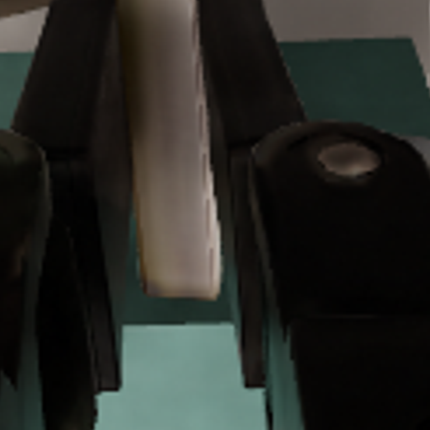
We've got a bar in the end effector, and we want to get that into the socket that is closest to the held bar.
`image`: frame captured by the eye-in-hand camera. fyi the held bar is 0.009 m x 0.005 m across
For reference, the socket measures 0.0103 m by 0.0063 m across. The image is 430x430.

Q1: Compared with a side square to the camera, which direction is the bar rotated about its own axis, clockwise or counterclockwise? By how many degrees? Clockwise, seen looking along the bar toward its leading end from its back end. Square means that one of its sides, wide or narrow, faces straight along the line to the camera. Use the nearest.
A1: 10° clockwise
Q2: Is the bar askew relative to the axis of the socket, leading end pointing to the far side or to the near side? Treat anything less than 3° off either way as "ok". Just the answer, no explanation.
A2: ok
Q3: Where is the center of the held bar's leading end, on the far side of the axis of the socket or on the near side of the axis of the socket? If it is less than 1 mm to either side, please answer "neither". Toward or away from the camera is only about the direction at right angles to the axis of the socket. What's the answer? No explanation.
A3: Near side
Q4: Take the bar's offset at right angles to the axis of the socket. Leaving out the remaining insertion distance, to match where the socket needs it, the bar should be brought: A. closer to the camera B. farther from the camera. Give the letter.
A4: B
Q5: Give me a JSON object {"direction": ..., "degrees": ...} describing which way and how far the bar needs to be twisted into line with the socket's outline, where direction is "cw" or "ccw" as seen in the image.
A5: {"direction": "ccw", "degrees": 7}
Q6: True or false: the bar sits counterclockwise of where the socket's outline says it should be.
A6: False.
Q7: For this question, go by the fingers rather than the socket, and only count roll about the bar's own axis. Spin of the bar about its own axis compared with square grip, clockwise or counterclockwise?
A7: Clockwise
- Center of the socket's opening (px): (179, 262)
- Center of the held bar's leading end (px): (182, 284)
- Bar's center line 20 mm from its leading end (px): (170, 141)
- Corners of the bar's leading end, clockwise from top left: (147, 266), (222, 270), (219, 302), (141, 298)
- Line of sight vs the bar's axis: 46°
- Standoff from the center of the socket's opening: 2 mm
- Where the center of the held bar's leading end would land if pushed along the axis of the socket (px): (183, 300)
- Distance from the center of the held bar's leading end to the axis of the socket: 6 mm
